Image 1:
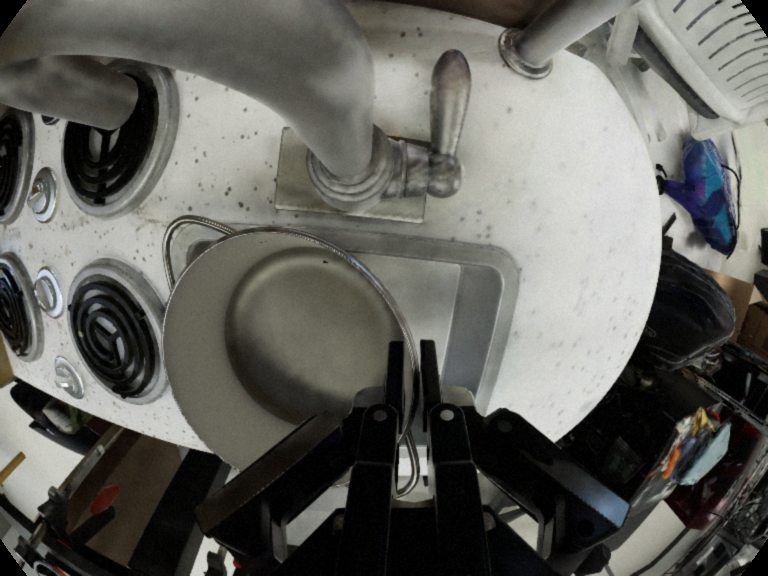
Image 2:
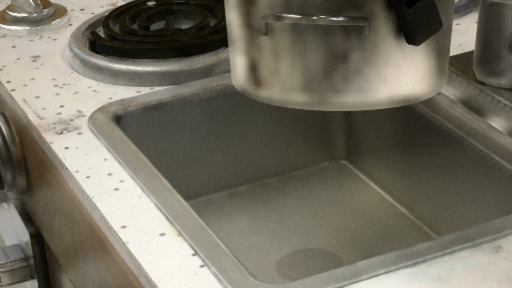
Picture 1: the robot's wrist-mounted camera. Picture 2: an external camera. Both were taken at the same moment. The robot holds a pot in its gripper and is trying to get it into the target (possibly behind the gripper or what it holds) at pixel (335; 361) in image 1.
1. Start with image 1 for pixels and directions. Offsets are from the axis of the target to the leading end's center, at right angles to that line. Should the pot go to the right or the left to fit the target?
It should go to the right.

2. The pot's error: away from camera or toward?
Toward the camera.

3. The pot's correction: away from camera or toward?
Away from the camera.

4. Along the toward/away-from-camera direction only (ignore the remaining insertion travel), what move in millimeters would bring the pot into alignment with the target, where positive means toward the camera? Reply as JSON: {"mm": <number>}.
{"mm": -22.3}

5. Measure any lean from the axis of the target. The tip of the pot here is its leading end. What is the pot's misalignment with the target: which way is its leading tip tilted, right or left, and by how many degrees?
Right, 11 degrees

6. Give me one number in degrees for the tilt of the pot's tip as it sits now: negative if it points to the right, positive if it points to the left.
-11°

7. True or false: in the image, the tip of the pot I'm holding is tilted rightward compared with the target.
True

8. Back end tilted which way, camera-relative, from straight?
Toward the camera.

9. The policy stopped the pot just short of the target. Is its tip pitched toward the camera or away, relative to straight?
Its tip is pitched away from the camera.

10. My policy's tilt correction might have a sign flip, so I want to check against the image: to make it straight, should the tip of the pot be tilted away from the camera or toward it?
The tip should be tilted toward the camera.
